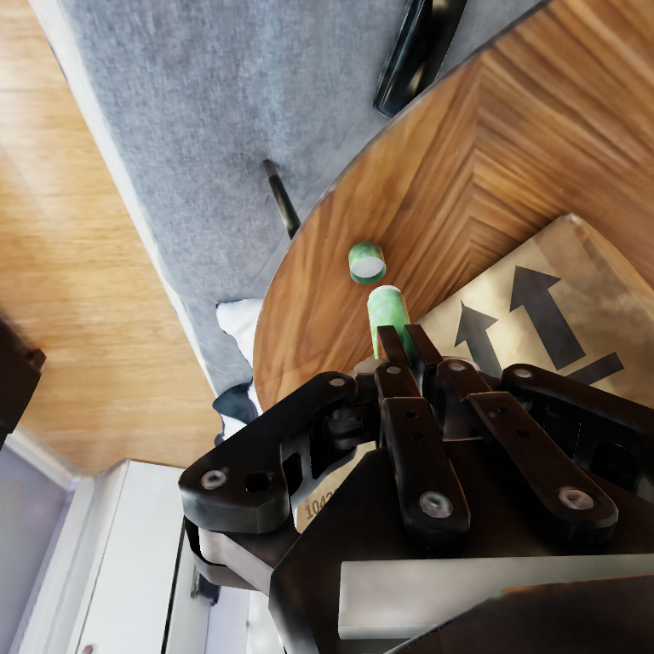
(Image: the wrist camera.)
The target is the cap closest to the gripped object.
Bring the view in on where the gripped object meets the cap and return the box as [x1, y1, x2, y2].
[320, 230, 440, 350]
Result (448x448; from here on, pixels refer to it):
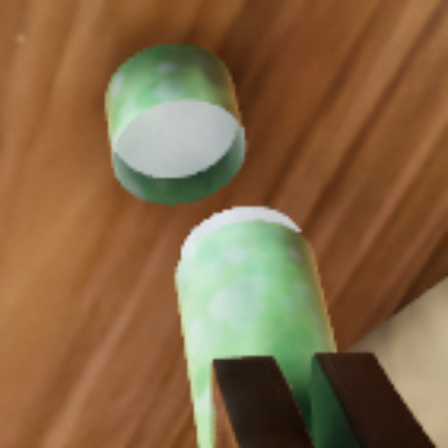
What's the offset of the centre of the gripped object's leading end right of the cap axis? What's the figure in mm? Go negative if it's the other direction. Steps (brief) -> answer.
Leading end at (240, 246), cap at (175, 132)
Gap along the axis ≈ 18.3 mm
Pushed straight on, it lands at (222, 158)
Its miss has a component of 41.0 px right
Scale that way ≈ 7.26 px/mm
Offset = 41.0 / 7.26 = 5.6 mm
Answer: 5.6
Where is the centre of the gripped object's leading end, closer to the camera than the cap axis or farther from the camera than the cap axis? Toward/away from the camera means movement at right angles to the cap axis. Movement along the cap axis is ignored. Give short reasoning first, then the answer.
Leading end at (240, 246), cap at (175, 132)
Gap along the axis ≈ 18.3 mm
Pushed straight on, it lands at (222, 158)
Its miss has a component of 34.4 px farther from the camera
Scale that way ≈ 5.54 px/mm
Offset = 34.4 / 5.54 = 6.2 mm
Answer: Farther
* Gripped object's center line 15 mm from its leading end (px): (257, 329)
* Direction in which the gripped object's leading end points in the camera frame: [-0.04, -0.74, 0.67]
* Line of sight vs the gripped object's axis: 45°
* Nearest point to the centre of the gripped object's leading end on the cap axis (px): (191, 221)
